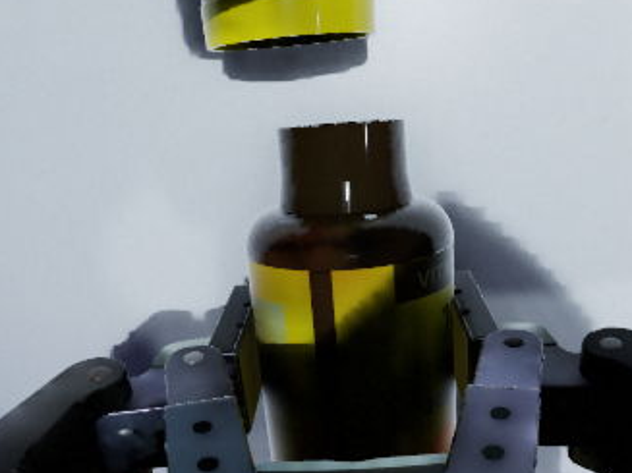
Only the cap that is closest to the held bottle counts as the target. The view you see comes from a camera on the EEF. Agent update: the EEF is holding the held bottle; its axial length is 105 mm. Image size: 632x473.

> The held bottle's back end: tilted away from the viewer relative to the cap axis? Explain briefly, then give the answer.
If it were straight, the held bottle would be seen about 95° from end-on
It's seen about 91° from end-on
Its back end leans 95 - 91 = 4° toward the viewer, so its leading end points away from the viewer
Final answer: No

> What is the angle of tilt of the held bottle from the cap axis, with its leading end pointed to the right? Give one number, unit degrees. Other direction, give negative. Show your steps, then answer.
Leading end at [340, 123]
50 mm back along its center line: [355, 324]
If it were straight, that would be at [357, 319]
The difference has a component of 3.3 px to the left
At about 3.96 px/mm, that's 3.3 / 3.96 = 0.8 mm
Its back end leans asin(0.8 / 50) = 1° that way, so its leading end points to the right
Final answer: 1

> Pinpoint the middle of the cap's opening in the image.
[291, 41]

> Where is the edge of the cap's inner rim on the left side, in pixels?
[213, 50]

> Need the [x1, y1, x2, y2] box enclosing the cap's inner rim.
[213, 32, 370, 50]

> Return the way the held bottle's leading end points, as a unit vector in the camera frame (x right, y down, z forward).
[-0.07, -0.99, -0.10]

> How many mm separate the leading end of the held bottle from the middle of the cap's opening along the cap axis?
20.2 mm

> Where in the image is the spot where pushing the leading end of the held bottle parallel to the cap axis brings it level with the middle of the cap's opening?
[332, 37]

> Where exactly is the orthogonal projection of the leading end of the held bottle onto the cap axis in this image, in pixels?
[299, 126]
